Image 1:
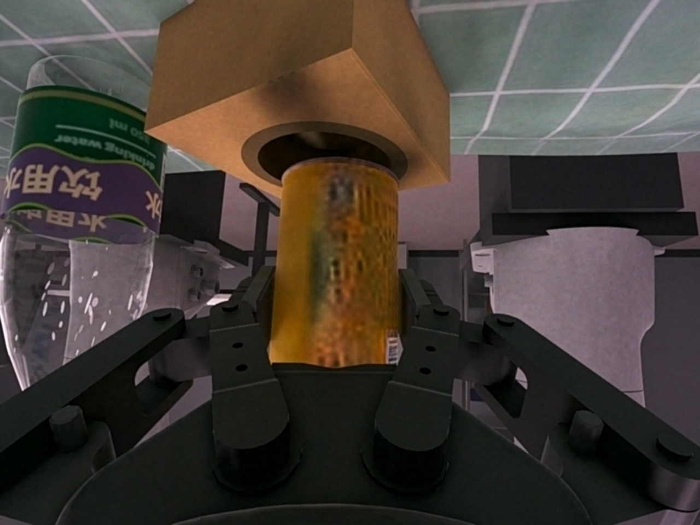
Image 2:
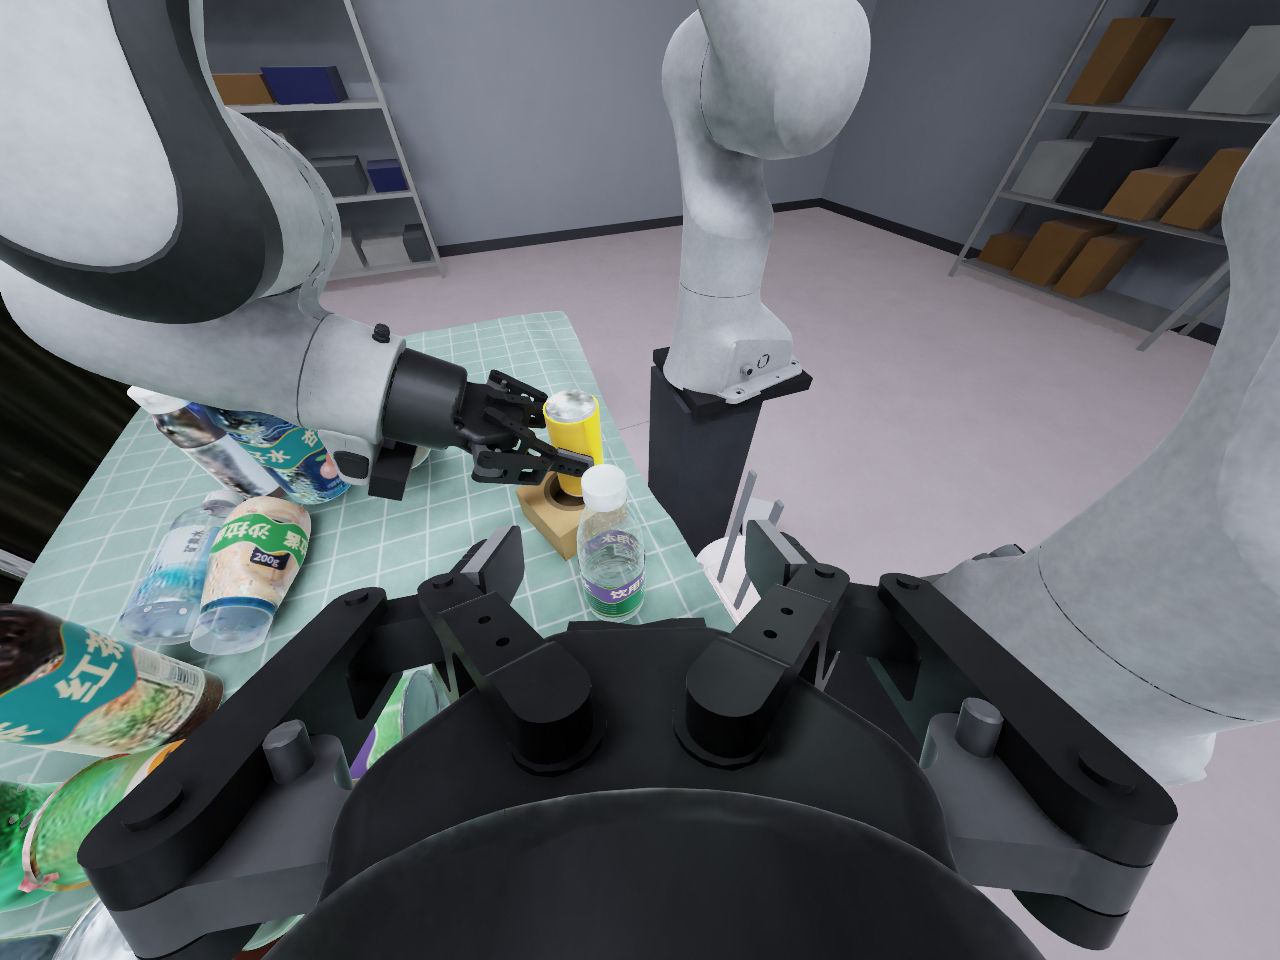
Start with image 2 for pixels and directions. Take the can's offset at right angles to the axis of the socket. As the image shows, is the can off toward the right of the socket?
Yes
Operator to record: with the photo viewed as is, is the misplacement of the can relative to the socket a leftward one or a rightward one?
Rightward
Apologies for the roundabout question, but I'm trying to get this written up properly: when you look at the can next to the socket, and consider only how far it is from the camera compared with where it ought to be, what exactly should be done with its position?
Move it closer to the camera
